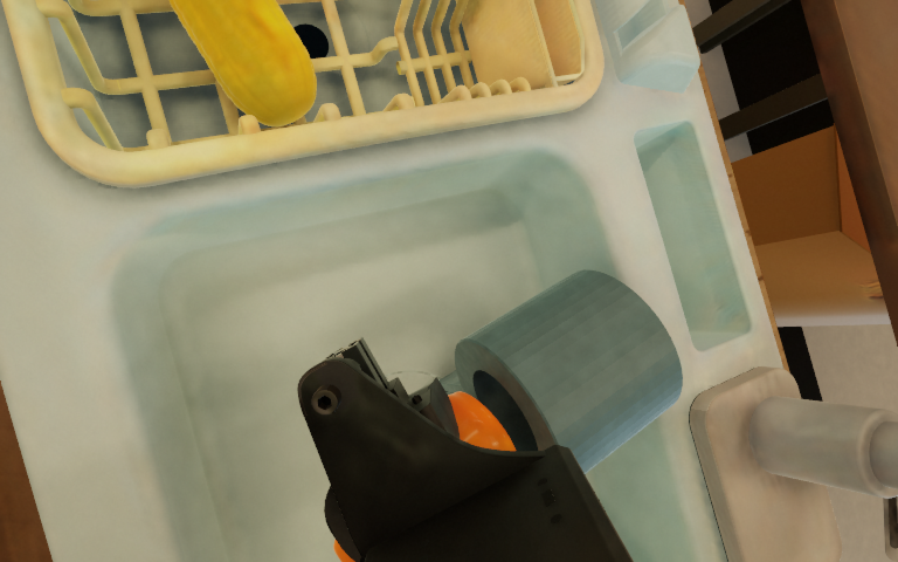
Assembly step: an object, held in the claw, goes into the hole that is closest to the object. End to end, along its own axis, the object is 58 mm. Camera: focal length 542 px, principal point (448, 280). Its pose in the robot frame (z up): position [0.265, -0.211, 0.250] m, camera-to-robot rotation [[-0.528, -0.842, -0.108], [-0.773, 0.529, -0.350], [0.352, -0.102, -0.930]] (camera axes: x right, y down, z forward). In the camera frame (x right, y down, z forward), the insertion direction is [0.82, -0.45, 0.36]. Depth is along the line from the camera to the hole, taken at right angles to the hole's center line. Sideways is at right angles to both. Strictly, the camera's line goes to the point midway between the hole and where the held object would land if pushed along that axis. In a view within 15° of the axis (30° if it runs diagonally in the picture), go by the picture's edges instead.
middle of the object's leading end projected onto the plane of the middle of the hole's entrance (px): (504, 414)

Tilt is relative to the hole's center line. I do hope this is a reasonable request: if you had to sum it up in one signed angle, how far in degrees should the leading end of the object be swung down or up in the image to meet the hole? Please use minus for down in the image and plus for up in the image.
-7°

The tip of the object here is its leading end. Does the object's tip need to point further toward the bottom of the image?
Yes

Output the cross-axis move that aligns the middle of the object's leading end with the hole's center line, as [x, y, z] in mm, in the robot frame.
[-1.0, 0.1, -1.7]

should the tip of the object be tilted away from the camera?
no

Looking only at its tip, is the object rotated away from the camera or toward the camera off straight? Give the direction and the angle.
Away from the camera, 2°

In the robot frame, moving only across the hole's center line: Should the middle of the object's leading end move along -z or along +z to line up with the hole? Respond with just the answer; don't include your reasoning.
-z

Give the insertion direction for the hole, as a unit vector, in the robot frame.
[-0.10, -1.00, 0.00]

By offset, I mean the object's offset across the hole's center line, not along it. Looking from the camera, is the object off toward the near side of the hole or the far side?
Near side
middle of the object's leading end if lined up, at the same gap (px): (486, 428)
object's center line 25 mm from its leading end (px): (429, 478)
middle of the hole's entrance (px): (503, 416)
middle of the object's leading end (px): (487, 426)
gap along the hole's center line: 7.3 mm
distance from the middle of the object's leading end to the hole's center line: 1.9 mm
